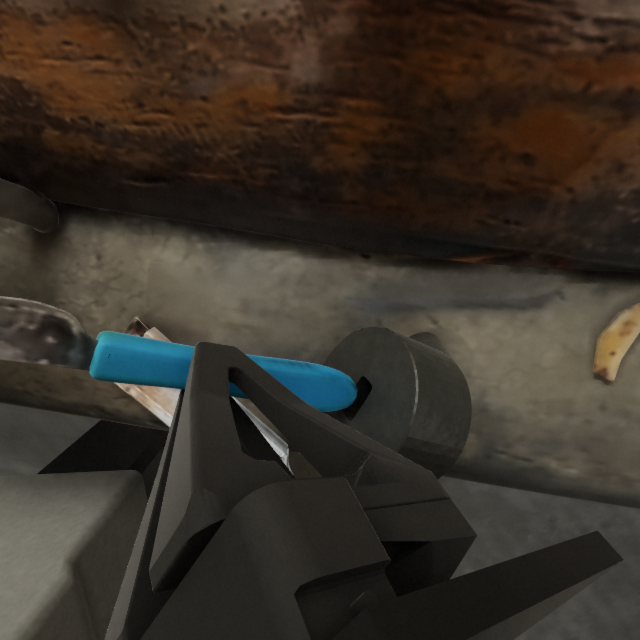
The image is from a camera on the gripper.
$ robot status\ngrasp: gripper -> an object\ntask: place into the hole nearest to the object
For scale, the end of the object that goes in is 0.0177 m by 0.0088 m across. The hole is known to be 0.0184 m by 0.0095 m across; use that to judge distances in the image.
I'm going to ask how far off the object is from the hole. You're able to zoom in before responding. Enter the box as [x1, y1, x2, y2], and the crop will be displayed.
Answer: [260, 330, 390, 460]
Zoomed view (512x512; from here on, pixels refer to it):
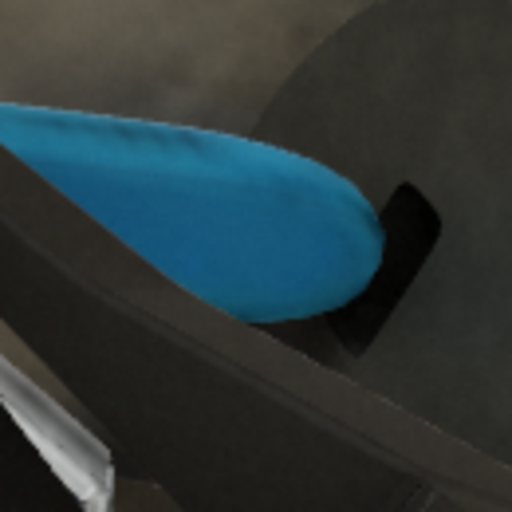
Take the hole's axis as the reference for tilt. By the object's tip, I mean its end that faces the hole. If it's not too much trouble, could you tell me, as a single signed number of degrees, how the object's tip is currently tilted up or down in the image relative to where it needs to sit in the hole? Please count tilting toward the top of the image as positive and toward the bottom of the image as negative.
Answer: +6°
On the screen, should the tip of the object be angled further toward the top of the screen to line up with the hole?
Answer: No
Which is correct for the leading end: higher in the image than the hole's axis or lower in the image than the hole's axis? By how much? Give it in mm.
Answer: 1.4 mm higher
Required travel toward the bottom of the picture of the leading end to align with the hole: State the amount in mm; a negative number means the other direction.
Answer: 1.4
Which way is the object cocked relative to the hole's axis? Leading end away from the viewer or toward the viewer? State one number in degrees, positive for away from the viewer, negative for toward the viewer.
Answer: 2
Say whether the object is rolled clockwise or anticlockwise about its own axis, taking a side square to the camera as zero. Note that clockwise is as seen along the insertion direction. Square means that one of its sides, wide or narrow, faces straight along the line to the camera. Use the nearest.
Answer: Clockwise
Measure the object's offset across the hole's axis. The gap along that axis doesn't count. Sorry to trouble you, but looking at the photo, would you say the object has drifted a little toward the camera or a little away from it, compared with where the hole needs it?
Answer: away
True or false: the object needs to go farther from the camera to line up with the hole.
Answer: False
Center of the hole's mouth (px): (381, 269)
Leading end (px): (362, 249)
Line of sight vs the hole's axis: 49°
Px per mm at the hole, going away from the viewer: 6.3
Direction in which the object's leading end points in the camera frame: [0.78, 0.21, 0.60]
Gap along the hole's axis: 1.8 mm
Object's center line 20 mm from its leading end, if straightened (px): (215, 206)
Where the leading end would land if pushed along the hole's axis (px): (374, 252)
